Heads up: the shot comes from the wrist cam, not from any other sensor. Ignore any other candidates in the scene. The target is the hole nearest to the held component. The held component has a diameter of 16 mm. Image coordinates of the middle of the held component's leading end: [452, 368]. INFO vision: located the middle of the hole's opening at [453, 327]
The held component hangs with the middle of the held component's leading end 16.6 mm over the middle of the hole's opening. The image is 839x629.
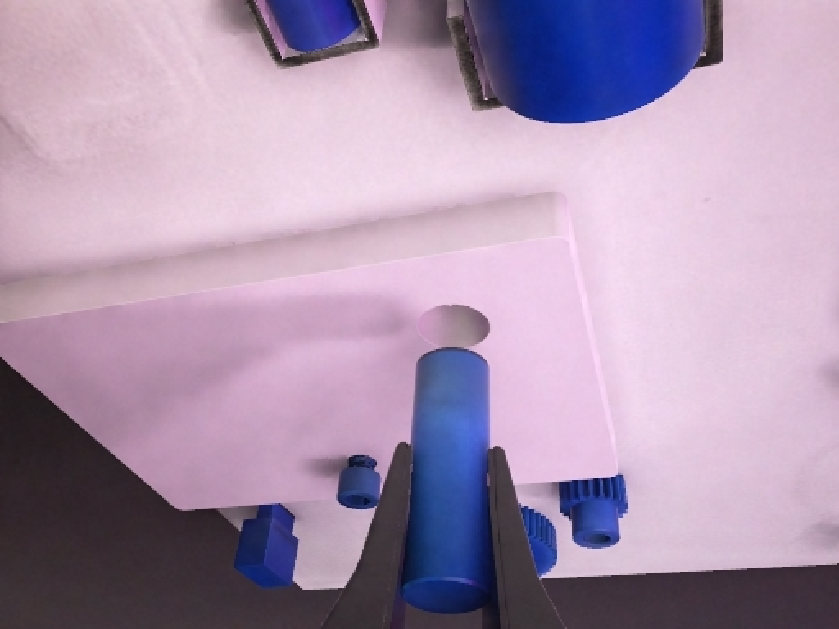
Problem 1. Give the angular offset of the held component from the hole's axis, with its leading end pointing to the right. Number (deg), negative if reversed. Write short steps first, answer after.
Leading end at [452, 368]
30 mm back along its center line: [448, 494]
If it were straight, that would be at [447, 496]
The difference has a component of 1.6 px to the right
At about 5.24 px/mm, that's 1.6 / 5.24 = 0.3 mm
Its rear end leans asin(0.3 / 30) = 1° that way, so its leading end points to the left
Answer: -1
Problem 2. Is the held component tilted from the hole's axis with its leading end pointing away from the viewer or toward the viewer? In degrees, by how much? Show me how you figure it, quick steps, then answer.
If it were straight, the held component would be seen about 55° from end-on
It's seen about 53° from end-on
Its rear end leans 55 - 53 = 2° toward the viewer, so its leading end points away from the viewer
Answer: Away, 2°
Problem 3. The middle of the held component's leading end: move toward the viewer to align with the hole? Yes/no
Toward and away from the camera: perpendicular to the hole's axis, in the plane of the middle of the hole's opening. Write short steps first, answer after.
Leading end at [452, 368], hole at [453, 327]
Gap along the axis ≈ 16.6 mm
Pushed straight in, it lands at [455, 308]
Its miss has a component of 19.3 px toward the viewer
Scale that way ≈ 2.69 px/mm
Offset = 19.3 / 2.69 = 7.2 mm
Answer: No
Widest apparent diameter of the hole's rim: 71 px
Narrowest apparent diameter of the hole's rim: 44 px
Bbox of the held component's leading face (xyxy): [415, 345, 489, 390]
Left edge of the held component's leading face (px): [415, 367]
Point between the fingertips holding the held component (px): [452, 463]
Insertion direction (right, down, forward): [0.06, -0.78, 0.62]
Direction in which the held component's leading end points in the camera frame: [0.05, -0.76, 0.65]
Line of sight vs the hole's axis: 52°
